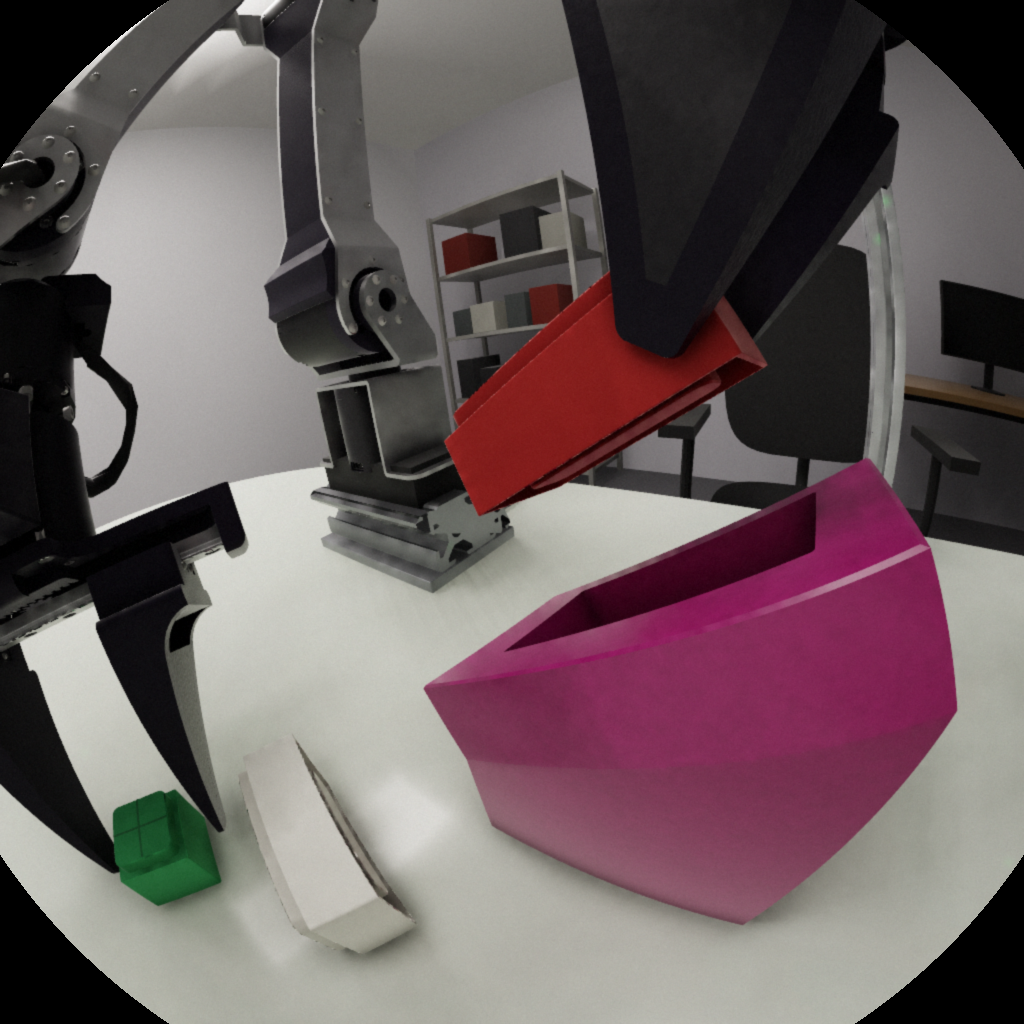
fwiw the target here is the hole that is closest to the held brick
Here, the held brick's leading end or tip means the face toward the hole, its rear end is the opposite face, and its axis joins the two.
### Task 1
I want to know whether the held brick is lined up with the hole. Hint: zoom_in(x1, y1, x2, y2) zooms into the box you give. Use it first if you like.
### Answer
zoom_in(380, 210, 940, 770)
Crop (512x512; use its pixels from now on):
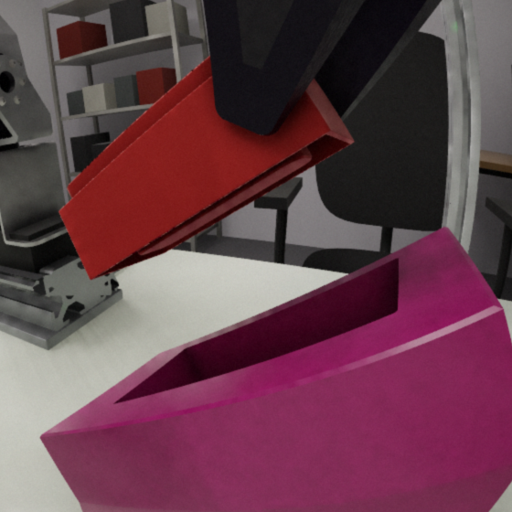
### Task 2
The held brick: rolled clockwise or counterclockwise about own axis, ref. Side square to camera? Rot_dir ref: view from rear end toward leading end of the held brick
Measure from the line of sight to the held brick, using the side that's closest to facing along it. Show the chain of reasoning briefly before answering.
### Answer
Across its leading end, its midline runs from (130, 265) to (345, 137)
Square to the camera, that would run from (101, 274) to (342, 148)
So it's rolled about 27° clockwise
Answer: Clockwise
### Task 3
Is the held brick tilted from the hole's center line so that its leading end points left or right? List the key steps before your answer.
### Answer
Leading end at (221, 211)
20 mm back along its center line: (179, 135)
If it were straight, that would be at (177, 136)
The difference has a component of 2.9 px right
At about 4.27 px/mm, that's 2.9 / 4.27 = 0.7 mm
Its rear end leans asin(0.7 / 20) = 2° that way, so its leading end points left
Answer: Left
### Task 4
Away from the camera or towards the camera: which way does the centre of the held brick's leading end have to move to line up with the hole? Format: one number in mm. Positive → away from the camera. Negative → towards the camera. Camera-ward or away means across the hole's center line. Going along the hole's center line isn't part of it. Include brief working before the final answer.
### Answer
Leading end at (221, 211), hole at (255, 338)
Gap along the axis ≈ 27.8 mm
Pushed straight in, it lands at (279, 321)
Its miss has a component of 3.6 px away from the camera
Scale that way ≈ 0.97 px/mm
Offset = 3.6 / 0.97 = 3.7 mm
Answer: -3.7
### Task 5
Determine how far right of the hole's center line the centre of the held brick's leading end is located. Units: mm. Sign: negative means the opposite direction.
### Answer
6.3
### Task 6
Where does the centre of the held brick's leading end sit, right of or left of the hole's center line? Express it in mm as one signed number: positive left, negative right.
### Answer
-6.3
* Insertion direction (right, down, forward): [0.47, 0.88, -0.08]
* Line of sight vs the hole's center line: 77°
